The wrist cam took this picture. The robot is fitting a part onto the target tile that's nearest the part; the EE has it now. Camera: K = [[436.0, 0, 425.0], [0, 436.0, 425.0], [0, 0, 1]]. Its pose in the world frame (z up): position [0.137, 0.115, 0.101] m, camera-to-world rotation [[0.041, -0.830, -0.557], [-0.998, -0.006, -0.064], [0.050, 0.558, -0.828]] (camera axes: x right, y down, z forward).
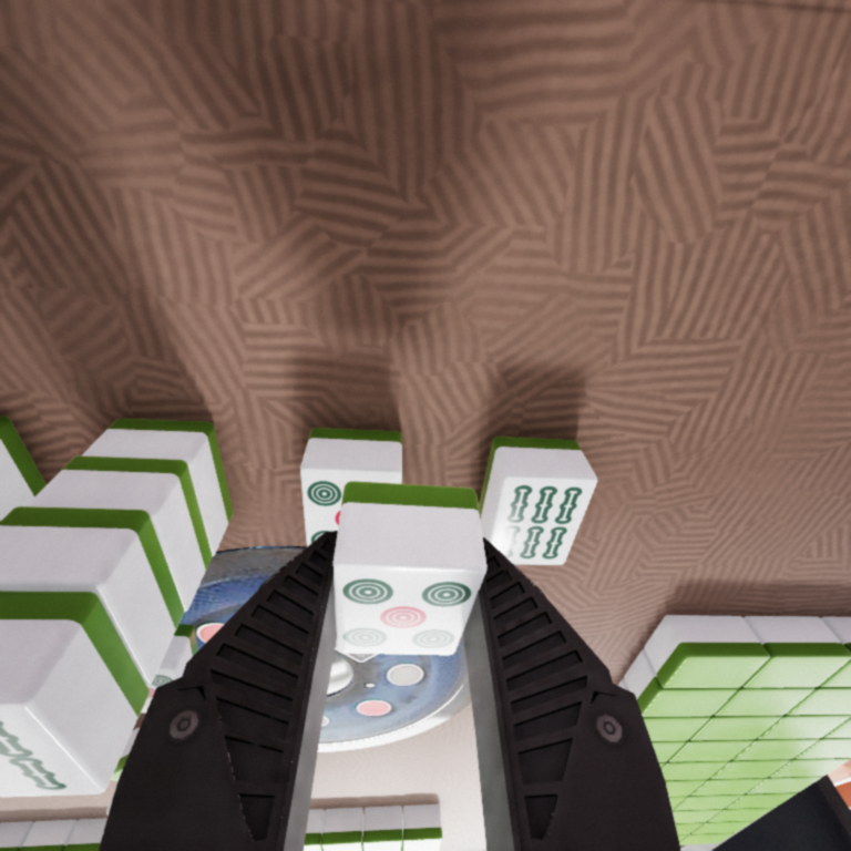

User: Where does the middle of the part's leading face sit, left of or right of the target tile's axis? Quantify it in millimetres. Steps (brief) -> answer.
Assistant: Leading end at [404, 536], target tile at [351, 519]
Gap along the axis ≈ 26.4 mm
Pushed straight on, it lands at [403, 479]
Its miss has a component of 49.4 px right
Scale that way ≈ 2.74 px/mm
Offset = 49.4 / 2.74 = 18.0 mm
Answer: right, 18.0 mm
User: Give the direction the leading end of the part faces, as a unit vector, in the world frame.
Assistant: [0.12, -0.02, -0.99]
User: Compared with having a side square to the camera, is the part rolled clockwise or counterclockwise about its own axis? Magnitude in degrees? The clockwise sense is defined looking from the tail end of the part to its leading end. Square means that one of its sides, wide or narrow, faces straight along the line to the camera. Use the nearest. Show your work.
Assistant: Across its leading end, its midline runs from [344, 533] to [461, 539]
Square to the camera, that would run from [345, 536] to [462, 536]
So it's rolled about 4° clockwise
Answer: clockwise, 4°
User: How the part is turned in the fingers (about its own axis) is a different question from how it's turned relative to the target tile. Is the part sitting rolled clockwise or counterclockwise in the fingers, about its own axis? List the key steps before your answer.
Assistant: Across its leading end, its midline runs from [344, 533] to [461, 539]
Square in the fingers, that would run from [344, 535] to [462, 537]
So it's rolled about 2° clockwise
Answer: clockwise
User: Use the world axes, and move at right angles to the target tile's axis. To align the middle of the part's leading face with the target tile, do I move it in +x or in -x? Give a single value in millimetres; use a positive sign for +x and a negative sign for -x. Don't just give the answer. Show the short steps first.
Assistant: Move right ≈ -18.0 mm, along [-0.07, -1.00, 0.00]
Move away from the camera ≈ 21.2 mm, along [-1.00, 0.07, 0.00]
x: -18.0 × -0.07 + 21.2 × -1.0 = -19.9 mm
Answer: -19.9
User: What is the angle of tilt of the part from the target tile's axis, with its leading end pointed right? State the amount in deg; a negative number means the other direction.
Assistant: +1
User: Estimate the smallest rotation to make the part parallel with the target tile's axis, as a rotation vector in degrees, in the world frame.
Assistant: [1, 7, 0]
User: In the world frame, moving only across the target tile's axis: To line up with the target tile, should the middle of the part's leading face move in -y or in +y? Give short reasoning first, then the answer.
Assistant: Move right ≈ -18.0 mm, along [-0.07, -1.00, 0.00]
Move away from the camera ≈ 21.2 mm, along [-1.00, 0.07, 0.00]
y: -18.0 × -1.0 + 21.2 × 0.07 = 19.5 mm
Answer: +y
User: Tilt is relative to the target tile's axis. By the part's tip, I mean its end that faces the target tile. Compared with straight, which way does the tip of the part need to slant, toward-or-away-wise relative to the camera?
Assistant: Away from the camera
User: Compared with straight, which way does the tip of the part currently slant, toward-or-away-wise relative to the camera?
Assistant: Toward the camera
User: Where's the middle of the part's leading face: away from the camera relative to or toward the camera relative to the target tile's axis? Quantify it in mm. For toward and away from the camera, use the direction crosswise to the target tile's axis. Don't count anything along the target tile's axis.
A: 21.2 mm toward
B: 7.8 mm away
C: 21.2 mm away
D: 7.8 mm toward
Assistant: A
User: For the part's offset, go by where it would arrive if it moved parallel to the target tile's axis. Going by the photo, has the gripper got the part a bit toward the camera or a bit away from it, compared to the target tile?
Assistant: A bit toward the camera, 21.2 mm.
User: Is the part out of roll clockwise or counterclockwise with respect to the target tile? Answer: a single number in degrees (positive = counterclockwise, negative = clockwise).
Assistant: -1
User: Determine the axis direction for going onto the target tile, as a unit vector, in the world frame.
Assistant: [0.00, 0.00, -1.00]
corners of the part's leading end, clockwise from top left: [344, 478], [477, 485], [449, 581], [345, 577]
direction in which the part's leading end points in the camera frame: [-0.03, -0.66, 0.76]
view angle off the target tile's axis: 46°
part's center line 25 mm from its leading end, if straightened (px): [405, 611]
